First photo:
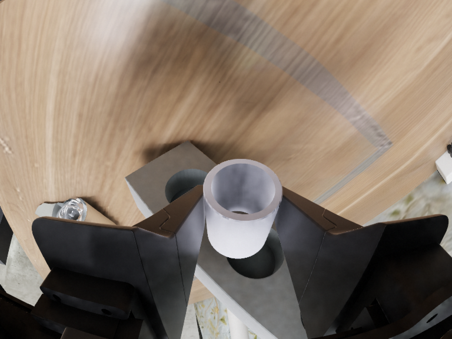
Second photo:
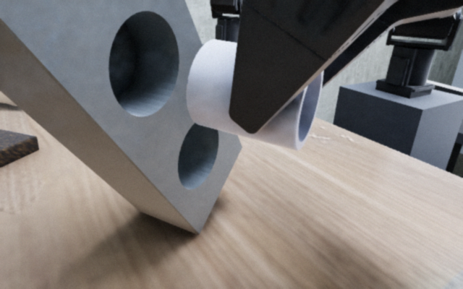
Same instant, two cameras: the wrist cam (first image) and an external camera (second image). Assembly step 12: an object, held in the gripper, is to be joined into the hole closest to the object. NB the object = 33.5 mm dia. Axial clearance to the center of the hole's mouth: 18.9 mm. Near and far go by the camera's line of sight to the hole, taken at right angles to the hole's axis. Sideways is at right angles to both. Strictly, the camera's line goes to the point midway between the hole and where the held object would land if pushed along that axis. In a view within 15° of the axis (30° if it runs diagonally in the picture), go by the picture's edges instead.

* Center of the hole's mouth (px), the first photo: (255, 249)
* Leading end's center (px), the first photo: (237, 231)
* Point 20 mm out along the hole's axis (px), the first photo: (262, 236)
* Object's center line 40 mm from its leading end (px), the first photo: (243, 187)
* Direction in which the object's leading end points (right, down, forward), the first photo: [-0.02, 0.67, 0.74]
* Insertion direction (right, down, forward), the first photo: [-0.07, 0.65, 0.76]
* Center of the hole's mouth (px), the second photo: (148, 66)
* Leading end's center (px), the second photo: (208, 83)
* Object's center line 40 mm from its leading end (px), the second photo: (308, 104)
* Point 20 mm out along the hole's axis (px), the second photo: (192, 73)
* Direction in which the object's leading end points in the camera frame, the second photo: [-0.90, -0.25, 0.36]
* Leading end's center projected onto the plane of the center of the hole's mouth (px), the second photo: (170, 76)
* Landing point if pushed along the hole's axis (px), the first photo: (233, 243)
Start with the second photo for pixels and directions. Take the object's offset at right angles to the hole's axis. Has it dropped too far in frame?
Yes
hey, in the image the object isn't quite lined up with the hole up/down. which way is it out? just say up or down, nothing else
down
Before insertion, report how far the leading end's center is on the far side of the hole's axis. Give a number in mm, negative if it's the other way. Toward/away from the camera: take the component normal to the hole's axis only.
14.2
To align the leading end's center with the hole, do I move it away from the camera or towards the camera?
Towards
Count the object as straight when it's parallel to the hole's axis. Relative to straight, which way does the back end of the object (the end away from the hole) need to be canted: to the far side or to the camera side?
Camera side
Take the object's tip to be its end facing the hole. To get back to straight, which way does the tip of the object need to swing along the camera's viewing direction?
Away from the camera
